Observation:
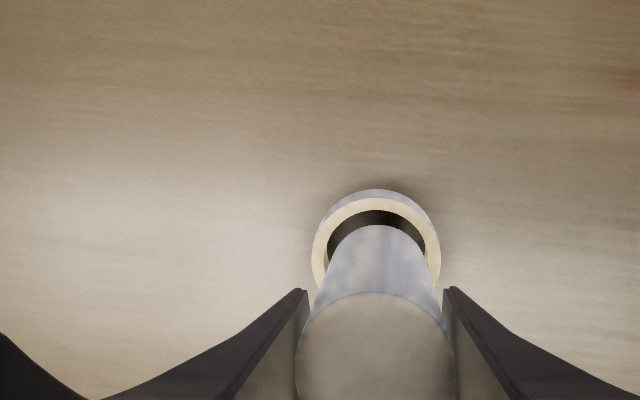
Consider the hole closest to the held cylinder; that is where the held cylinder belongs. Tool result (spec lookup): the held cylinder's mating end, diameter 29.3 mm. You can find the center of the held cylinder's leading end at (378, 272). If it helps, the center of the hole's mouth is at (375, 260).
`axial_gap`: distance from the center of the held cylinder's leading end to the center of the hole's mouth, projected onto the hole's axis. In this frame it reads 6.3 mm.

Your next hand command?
Swing the held cylinder's back end 5° away from the viewer, pivoting on its leading end. Shift the held cylinder 1.7 mm toward the viewer. Then push it straight in.
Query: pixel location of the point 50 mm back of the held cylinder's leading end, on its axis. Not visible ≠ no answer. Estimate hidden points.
(377, 316)
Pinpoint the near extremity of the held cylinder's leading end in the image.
(376, 224)
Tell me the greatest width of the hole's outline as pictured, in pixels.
105 px
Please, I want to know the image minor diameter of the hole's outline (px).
99 px
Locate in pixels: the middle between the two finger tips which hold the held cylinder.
(369, 301)
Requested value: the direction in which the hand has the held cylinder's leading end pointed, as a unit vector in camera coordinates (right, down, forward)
[0.09, -0.11, 0.99]
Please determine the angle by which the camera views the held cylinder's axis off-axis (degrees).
12°
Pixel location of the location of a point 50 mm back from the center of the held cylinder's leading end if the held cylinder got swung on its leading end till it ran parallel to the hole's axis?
(380, 335)
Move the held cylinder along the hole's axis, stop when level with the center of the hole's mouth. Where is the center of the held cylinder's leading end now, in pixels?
(377, 266)
